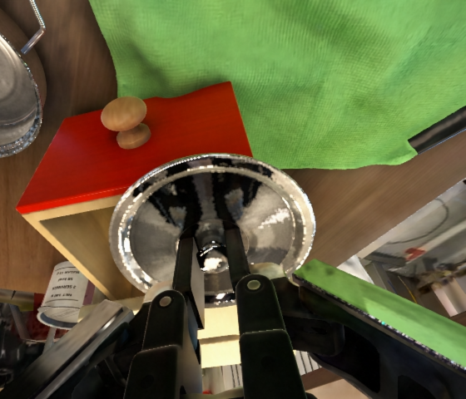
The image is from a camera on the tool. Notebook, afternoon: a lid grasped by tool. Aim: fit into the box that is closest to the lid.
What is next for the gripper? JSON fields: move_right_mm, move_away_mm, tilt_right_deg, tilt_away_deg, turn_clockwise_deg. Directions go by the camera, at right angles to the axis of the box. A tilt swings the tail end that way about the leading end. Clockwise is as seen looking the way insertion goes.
{"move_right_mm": -22.7, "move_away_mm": 36.4, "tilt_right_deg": 0, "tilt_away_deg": 12, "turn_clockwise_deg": 0}
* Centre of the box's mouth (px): (171, 262)
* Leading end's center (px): (212, 242)
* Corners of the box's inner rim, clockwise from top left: (37, 221), (244, 180), (260, 290), (128, 309)
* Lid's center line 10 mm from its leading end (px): (213, 257)
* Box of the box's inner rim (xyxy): [37, 180, 260, 309]
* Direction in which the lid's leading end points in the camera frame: [-0.04, -0.57, 0.82]
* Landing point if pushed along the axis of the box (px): (210, 224)
